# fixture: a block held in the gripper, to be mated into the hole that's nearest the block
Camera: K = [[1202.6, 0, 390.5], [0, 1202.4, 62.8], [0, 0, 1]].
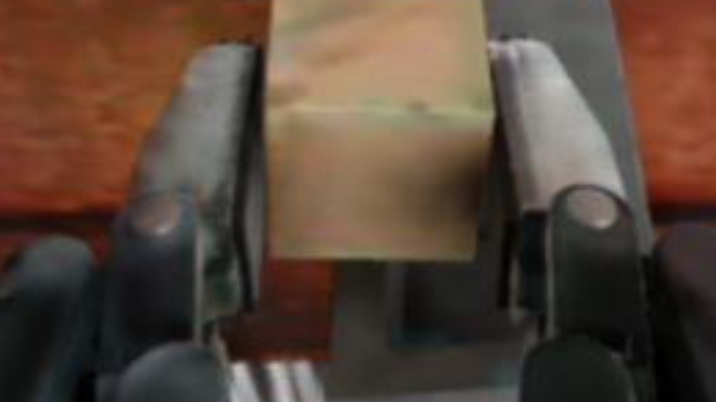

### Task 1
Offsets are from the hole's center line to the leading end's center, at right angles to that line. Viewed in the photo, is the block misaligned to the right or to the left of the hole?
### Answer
Left

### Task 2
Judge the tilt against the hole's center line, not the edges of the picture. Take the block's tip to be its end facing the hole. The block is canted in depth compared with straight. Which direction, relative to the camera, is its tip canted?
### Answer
Away from the camera

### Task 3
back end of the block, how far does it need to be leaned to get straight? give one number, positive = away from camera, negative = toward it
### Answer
+2°

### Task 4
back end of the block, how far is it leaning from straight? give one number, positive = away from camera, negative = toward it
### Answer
-2°

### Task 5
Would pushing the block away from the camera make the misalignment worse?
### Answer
Yes

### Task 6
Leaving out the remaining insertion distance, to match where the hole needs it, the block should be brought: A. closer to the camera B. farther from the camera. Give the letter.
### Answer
A

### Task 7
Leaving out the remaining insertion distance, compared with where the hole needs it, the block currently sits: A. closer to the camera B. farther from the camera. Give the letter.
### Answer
B

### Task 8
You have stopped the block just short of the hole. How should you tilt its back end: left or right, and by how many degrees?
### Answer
Left, 12°

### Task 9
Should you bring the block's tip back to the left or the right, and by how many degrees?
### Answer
The right, 12°

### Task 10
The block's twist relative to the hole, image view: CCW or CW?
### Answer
CCW

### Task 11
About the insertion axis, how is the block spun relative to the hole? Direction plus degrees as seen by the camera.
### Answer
CCW 2°

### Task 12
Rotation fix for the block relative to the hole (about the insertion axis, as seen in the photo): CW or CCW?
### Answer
CW
